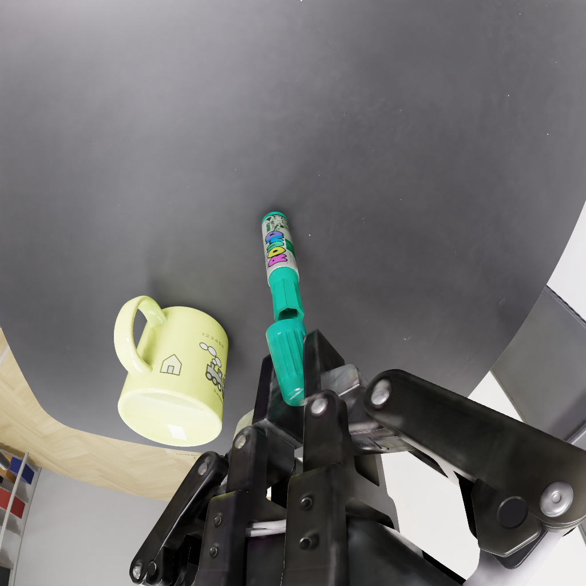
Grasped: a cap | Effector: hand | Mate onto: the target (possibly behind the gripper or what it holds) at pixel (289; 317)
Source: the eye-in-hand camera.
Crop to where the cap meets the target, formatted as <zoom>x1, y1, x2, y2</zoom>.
<zoom>200, 290, 340, 430</zoom>
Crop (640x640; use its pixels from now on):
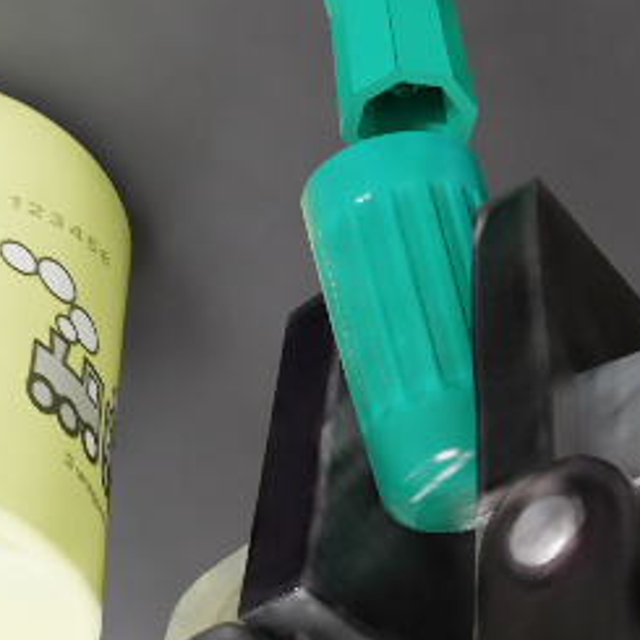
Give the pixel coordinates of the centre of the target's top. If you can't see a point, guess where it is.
(409, 124)
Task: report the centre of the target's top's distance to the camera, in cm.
12.8 cm
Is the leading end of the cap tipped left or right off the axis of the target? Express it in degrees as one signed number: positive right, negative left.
-6
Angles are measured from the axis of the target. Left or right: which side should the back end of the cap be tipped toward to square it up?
Left
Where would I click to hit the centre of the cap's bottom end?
(389, 188)
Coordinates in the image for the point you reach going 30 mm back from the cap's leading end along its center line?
(466, 475)
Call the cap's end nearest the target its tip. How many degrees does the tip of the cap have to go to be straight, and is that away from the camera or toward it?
14°, away from the camera
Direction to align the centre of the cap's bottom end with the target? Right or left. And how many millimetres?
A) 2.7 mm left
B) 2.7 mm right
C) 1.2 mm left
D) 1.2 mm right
B
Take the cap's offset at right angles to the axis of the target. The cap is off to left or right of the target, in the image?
Left
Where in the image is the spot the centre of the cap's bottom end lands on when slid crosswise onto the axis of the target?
(413, 146)
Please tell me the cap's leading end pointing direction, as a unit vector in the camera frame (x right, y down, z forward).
[-0.22, -0.72, 0.66]
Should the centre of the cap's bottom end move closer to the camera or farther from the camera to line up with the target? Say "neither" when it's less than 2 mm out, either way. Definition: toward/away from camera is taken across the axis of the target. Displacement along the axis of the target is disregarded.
closer
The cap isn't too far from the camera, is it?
Yes, it is.
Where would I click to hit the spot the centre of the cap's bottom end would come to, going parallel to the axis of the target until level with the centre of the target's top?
(386, 165)
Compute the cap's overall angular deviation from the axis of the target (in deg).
15°
